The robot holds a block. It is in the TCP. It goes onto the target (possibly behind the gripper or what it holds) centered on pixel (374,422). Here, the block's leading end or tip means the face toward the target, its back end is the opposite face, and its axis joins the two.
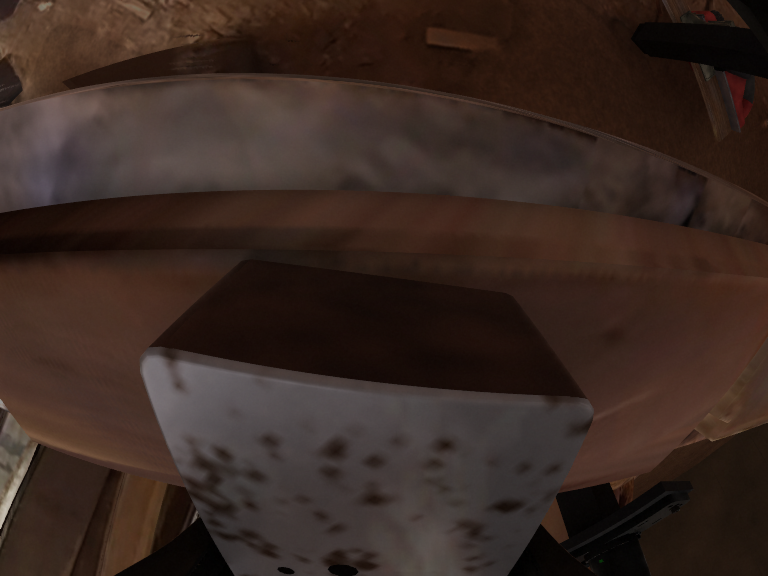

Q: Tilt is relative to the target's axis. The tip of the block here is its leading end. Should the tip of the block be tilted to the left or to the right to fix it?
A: The tip should be tilted to the left.
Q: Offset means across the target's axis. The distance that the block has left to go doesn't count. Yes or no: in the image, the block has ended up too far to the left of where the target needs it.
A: Yes
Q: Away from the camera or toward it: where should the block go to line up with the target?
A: Toward it
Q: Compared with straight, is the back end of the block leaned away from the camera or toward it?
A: Toward the camera
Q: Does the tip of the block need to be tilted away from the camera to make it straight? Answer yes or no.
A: no
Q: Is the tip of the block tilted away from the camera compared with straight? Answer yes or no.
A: yes
